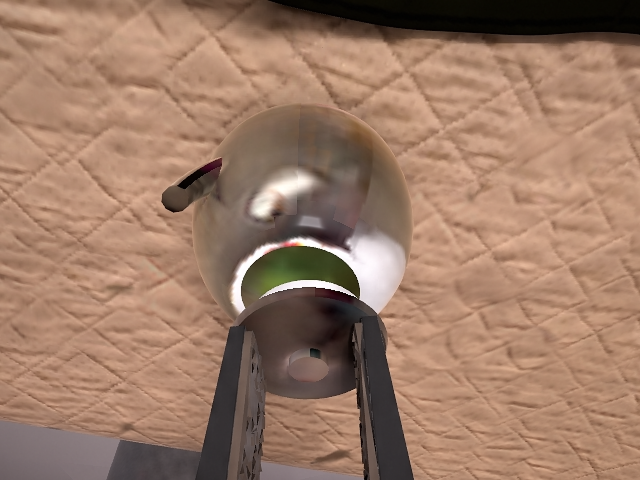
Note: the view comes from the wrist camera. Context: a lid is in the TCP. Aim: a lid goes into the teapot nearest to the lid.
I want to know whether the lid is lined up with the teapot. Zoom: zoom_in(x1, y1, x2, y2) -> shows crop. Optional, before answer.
zoom_in(220, 180, 450, 410)
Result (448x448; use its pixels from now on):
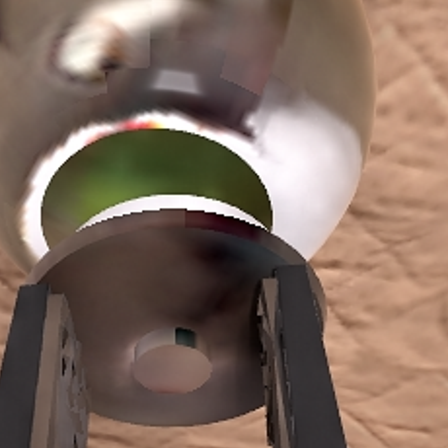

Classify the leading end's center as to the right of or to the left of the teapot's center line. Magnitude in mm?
2.8 mm right

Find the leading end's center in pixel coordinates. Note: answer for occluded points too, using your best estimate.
(172, 279)

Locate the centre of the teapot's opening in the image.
(156, 222)

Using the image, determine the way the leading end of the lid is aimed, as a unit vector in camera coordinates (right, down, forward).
[-0.02, -0.61, 0.79]

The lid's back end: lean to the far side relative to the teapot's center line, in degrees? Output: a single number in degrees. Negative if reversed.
3

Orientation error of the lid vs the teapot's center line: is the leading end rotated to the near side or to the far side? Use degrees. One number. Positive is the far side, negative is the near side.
-3

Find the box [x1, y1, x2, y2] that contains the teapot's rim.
[40, 127, 273, 306]

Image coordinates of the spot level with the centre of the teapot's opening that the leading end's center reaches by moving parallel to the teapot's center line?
(174, 207)

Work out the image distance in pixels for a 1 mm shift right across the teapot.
5.9

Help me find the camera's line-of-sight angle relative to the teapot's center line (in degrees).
40

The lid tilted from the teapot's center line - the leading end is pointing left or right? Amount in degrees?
1° left

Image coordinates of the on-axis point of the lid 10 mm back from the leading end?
(172, 329)

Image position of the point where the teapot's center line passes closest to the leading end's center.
(153, 294)

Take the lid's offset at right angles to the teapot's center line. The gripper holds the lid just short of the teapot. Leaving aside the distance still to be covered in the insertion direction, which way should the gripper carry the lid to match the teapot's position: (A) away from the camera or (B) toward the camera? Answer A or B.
A

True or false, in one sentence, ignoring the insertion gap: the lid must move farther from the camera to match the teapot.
True, it must move farther from the camera.

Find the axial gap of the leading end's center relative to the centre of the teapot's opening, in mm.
17.4

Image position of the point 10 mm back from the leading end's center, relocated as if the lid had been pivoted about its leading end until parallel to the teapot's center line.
(171, 326)

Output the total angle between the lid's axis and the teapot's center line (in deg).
4
